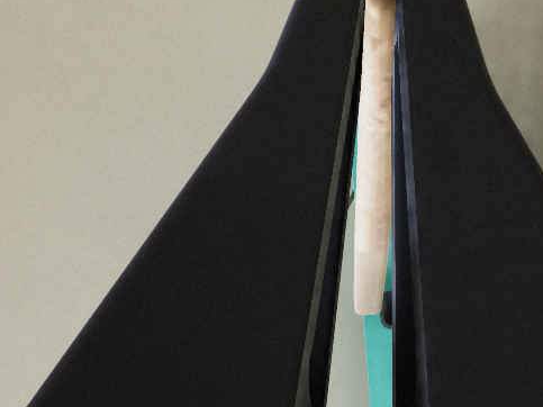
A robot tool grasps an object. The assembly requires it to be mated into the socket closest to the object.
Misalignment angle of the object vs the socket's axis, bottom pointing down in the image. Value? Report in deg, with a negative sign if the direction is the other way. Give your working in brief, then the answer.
Bottom at (367, 301)
50 mm back along its center line: (369, 265)
If it were straight, that would be at (347, 266)
The difference has a component of 0.7 px up in the image
At about 3.66 px/mm, that's 0.7 / 3.66 = 0.2 mm
Its top leans asin(0.2 / 50) = 0° that way
So: 0
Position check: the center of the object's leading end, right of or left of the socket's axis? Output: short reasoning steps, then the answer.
Bottom at (367, 301), socket at (399, 309)
Gap along the axis ≈ 2.8 mm
Pushed straight in, it lands at (368, 303)
Its miss has a component of 30.6 px left
Scale that way ≈ 3.2 px/mm
Offset = 30.6 / 3.2 = 9.6 mm
So: left
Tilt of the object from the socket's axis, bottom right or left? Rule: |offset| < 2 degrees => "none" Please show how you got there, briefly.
Bottom at (367, 301)
50 mm back along its center line: (369, 265)
If it were straight, that would be at (347, 266)
The difference has a component of 22.2 px right
At about 3.72 px/mm, that's 22.2 / 3.72 = 6.0 mm
Its top leans asin(6.0 / 50) = 7° that way, so its bottom points left
So: left
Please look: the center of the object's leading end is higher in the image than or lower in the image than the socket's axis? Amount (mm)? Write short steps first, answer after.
Bottom at (367, 301), socket at (399, 309)
Gap along the axis ≈ 2.8 mm
Pushed straight in, it lands at (368, 303)
Its miss has a component of 6.5 px up in the image
Scale that way ≈ 3.17 px/mm
Offset = 6.5 / 3.17 = 2.1 mm
So: higher, 2.1 mm
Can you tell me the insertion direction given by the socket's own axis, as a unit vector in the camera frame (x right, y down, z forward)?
[0.16, 0.30, 0.94]
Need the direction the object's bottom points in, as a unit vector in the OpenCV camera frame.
[0.05, 0.31, 0.95]
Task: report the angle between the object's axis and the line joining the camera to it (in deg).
11 degrees
